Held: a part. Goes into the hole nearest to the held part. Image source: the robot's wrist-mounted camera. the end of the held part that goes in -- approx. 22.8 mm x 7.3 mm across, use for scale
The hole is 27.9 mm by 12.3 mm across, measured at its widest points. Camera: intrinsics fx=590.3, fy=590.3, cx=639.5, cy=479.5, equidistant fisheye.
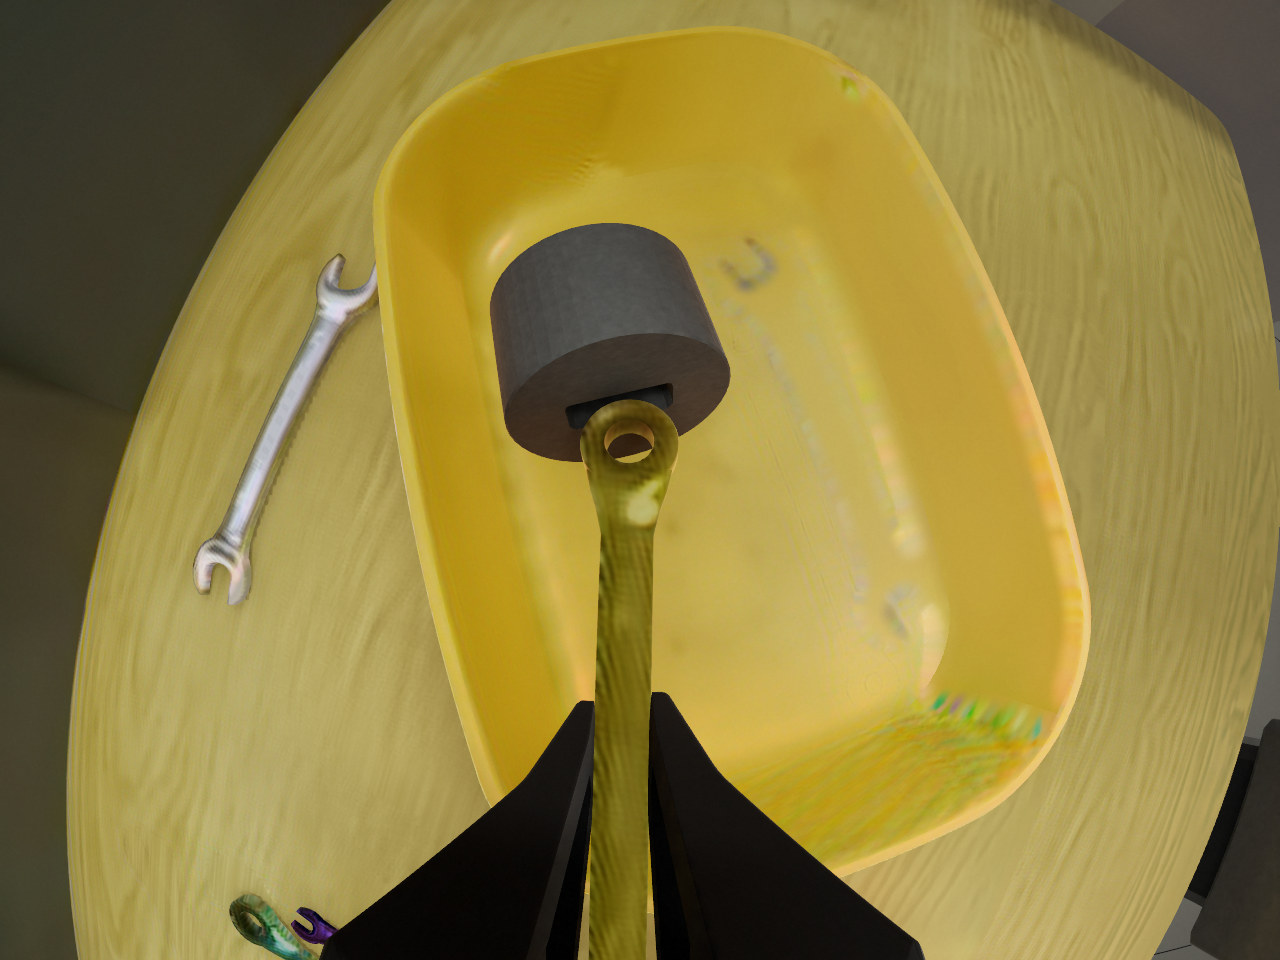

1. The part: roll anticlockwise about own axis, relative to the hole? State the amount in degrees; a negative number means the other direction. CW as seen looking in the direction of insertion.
-2
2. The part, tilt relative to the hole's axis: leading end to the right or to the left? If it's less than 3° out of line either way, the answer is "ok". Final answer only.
Right
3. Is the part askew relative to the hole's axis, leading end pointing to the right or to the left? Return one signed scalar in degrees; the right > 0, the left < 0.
14
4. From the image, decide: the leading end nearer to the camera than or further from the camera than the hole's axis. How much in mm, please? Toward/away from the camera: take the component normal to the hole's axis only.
6.4 mm nearer
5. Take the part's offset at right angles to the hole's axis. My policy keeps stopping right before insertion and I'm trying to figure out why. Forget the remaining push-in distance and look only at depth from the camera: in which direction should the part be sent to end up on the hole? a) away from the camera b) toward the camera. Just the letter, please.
a
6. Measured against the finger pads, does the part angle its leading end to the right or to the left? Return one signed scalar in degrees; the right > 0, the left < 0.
0
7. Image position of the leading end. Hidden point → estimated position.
(630, 405)
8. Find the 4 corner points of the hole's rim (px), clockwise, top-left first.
(563, 407), (673, 381), (672, 406), (570, 430)
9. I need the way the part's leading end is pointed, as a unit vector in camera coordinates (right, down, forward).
[0.01, -0.91, 0.40]
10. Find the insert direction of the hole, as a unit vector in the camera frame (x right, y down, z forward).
[-0.24, -0.89, 0.40]
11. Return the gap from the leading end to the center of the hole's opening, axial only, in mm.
4.1
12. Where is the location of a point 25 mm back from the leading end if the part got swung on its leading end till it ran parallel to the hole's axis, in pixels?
(656, 497)
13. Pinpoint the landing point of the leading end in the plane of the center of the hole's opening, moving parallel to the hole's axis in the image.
(626, 391)
